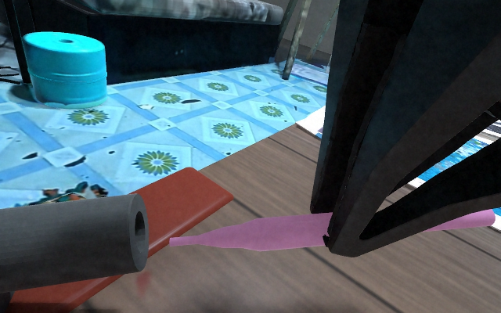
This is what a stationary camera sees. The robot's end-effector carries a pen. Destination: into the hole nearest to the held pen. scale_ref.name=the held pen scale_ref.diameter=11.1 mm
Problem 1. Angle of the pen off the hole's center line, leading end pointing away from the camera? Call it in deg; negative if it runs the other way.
1.5

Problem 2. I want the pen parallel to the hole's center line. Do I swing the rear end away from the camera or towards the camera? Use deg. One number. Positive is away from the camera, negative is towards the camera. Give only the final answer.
1.5

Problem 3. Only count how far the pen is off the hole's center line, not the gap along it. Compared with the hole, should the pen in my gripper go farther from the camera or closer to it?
It should go closer to the camera.

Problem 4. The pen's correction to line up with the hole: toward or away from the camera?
Toward

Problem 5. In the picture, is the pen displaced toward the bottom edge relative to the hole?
Yes

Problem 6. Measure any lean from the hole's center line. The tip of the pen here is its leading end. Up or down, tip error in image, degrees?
Up 3.0°

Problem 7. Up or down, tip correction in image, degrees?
Down 3.0°
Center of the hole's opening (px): (140, 231)
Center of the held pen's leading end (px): (170, 242)
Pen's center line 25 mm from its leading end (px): (244, 235)
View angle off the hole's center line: 76.2°
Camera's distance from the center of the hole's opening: 10.2 cm
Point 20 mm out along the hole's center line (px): (201, 223)
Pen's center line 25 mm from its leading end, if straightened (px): (243, 231)
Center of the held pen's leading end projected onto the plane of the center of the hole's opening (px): (142, 245)
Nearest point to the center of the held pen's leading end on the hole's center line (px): (168, 227)
